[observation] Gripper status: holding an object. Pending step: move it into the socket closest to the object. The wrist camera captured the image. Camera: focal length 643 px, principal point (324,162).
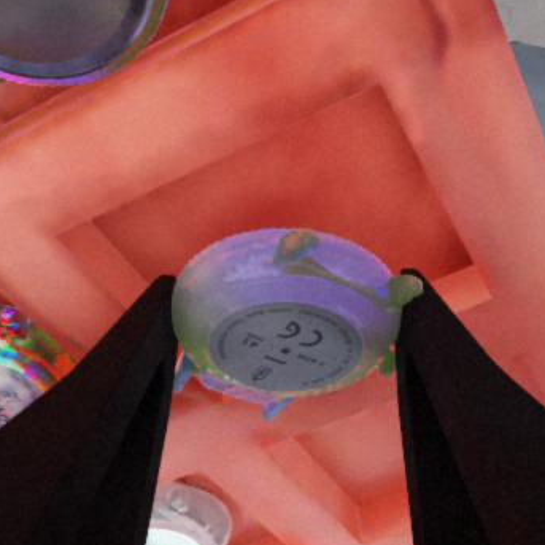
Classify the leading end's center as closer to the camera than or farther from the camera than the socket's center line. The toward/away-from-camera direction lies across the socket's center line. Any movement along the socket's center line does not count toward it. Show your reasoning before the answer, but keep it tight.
Leading end at (287,299), socket at (286,269)
Gap along the axis ≈ 7.5 mm
Pushed straight in, it lands at (287,272)
Its miss has a component of 3.4 px farther from the camera
Scale that way ≈ 3.75 px/mm
Offset = 3.4 / 3.75 = 0.9 mm
So: Farther
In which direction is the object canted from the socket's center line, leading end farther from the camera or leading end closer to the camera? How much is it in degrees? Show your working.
Leading end at (287,299)
10 mm back along its center line: (286,344)
If it were straight, that would be at (288,340)
The difference has a component of 4.9 px farther from the camera
At about 3.88 px/mm, that's 4.9 / 3.88 = 1.3 mm
Its rear end leans asin(1.3 / 10) = 7° that way, so its leading end points closer to the camera
So: Closer, 7°
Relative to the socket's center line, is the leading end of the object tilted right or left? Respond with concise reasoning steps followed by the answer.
Leading end at (287,299)
10 mm back along its center line: (286,344)
If it were straight, that would be at (288,340)
The difference has a component of 2.1 px left
At about 5.61 px/mm, that's 2.1 / 5.61 = 0.4 mm
Its rear end leans asin(0.4 / 10) = 2° that way, so its leading end points right
So: Right
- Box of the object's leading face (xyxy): [175, 220, 399, 363]
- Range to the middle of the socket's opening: 13.1 cm
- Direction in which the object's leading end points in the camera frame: [-0.01, -0.64, 0.77]
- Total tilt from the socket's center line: 8°
